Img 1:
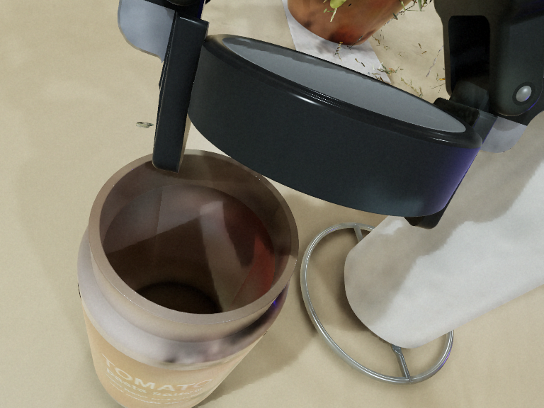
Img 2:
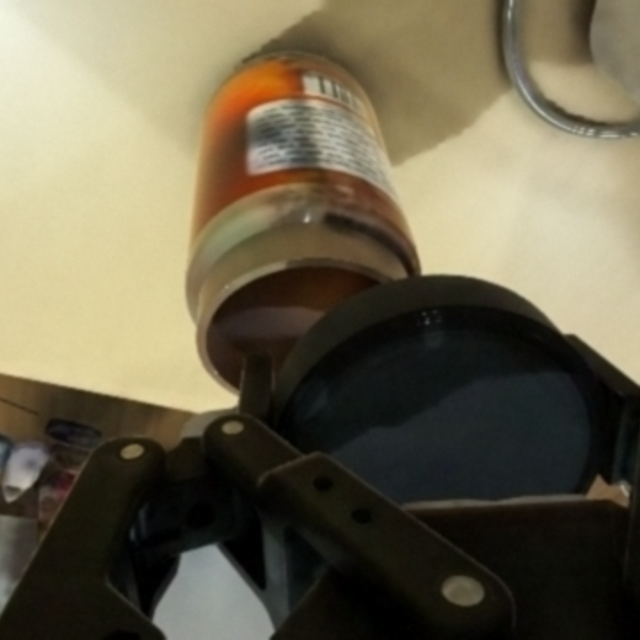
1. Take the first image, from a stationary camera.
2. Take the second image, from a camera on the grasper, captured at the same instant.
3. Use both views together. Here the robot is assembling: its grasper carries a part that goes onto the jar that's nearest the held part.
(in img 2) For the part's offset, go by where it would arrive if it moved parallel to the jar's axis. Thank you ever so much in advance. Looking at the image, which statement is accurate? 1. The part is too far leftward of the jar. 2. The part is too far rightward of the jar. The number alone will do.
2
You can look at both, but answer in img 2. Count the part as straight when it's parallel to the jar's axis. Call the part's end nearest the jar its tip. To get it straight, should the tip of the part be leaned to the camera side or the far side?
Lean it 20° to the camera side.
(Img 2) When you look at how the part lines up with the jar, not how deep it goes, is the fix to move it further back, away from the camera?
Yes
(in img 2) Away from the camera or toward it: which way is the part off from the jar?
toward
